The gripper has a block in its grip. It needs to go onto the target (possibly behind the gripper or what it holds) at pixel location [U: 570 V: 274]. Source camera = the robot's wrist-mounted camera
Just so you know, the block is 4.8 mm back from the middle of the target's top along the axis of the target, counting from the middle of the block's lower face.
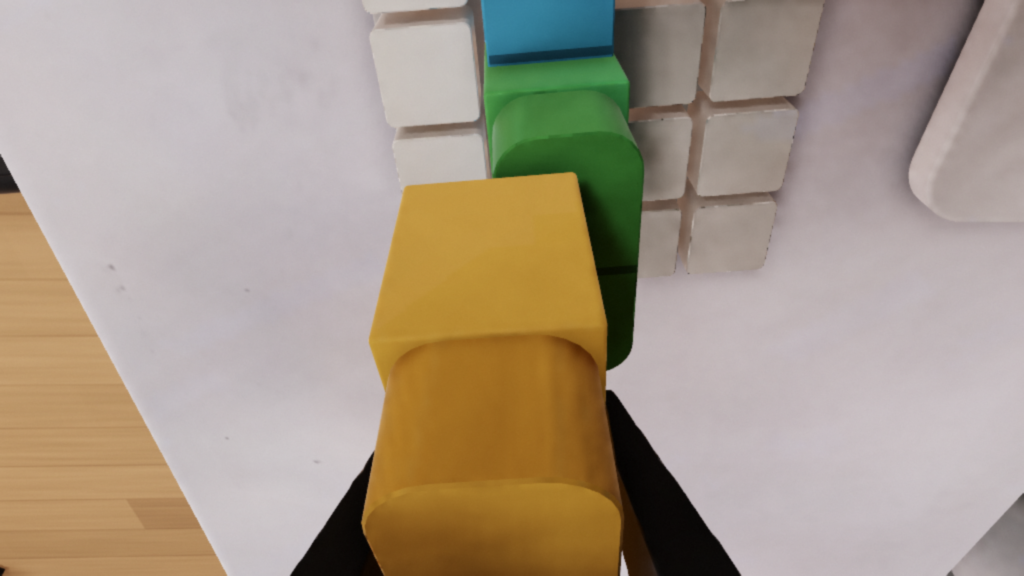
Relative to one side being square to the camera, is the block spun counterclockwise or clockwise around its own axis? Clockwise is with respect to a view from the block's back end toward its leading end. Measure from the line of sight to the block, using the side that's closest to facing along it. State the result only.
counterclockwise
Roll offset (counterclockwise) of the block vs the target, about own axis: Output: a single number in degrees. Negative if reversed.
1
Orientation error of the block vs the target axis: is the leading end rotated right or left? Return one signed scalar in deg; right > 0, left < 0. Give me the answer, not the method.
1
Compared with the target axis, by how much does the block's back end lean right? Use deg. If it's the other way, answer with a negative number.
-1
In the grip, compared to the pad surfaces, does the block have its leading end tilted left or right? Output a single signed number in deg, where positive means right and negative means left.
-1
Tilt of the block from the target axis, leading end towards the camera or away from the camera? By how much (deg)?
towards, 2°
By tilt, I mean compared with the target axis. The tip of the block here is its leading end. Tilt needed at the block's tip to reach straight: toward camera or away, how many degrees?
Away, 2°
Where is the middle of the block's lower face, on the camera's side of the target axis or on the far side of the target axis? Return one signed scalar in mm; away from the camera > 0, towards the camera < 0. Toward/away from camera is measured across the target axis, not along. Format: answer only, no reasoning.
4.4
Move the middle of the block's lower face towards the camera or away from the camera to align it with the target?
towards
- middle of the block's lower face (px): (505, 312)
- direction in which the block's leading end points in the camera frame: [-0.01, -0.64, 0.77]
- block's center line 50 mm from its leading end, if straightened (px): (513, 550)
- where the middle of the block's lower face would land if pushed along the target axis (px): (505, 298)
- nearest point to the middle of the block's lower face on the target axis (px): (572, 288)
